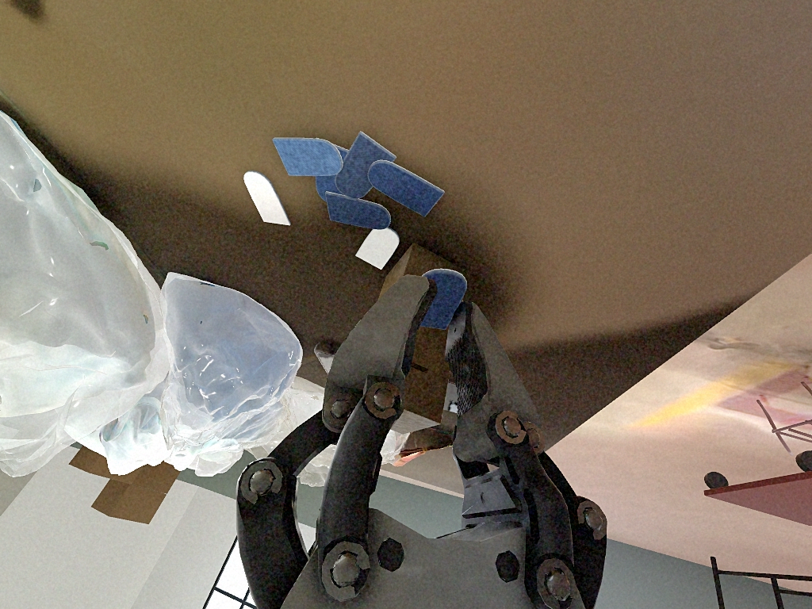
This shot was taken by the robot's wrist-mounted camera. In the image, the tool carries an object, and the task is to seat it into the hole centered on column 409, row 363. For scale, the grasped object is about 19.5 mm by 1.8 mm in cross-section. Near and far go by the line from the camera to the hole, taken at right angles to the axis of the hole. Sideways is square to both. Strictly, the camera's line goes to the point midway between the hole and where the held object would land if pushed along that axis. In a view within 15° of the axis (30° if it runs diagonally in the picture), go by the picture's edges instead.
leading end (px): [423, 325]

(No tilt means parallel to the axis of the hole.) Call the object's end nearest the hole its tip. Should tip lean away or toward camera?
toward

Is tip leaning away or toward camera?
away
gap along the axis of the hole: 26 mm
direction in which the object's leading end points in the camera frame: [-0.19, 0.55, 0.81]
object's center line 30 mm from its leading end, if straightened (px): [463, 294]
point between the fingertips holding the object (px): [435, 295]
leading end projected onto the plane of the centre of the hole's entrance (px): [398, 344]

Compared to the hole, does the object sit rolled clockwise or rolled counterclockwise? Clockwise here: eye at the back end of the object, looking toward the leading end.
counterclockwise

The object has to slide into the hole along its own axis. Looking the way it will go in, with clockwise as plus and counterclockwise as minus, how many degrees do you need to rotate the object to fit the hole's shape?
+9°
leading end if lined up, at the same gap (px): [436, 346]
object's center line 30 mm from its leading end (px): [443, 283]

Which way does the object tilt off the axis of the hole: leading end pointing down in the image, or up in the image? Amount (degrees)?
down, 14°
